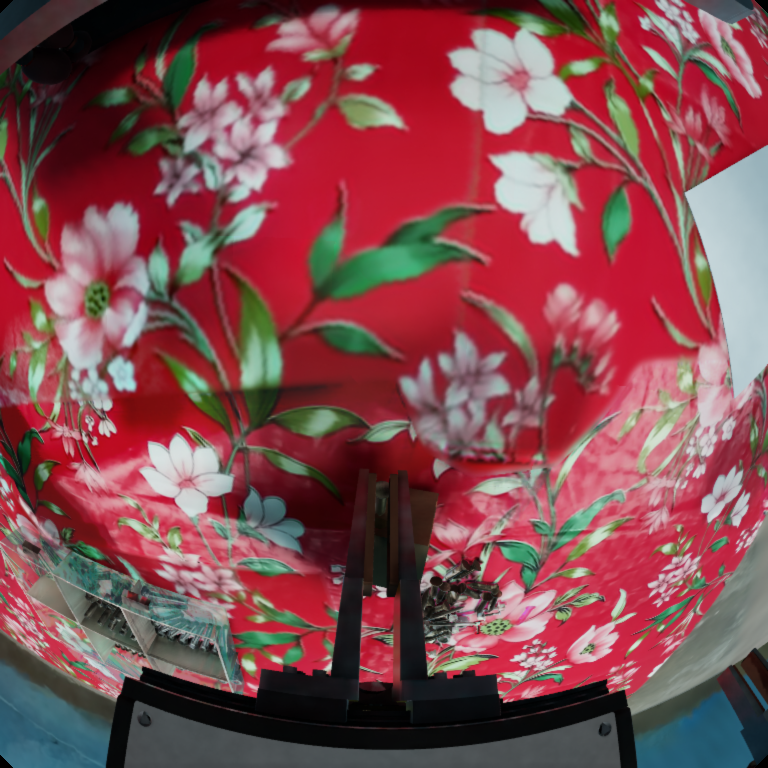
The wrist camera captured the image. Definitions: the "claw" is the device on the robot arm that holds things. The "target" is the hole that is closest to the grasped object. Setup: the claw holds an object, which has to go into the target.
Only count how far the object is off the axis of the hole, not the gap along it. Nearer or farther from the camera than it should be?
farther
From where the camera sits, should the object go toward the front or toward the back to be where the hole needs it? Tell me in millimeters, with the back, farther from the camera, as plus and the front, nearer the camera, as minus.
-4.8 mm
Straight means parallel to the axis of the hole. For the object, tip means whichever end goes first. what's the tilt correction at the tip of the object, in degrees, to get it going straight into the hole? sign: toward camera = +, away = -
+26°
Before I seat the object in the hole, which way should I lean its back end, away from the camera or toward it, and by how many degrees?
Away from the camera, by 26 degrees.
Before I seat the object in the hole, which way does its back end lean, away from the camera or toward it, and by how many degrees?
Toward the camera, by 26 degrees.
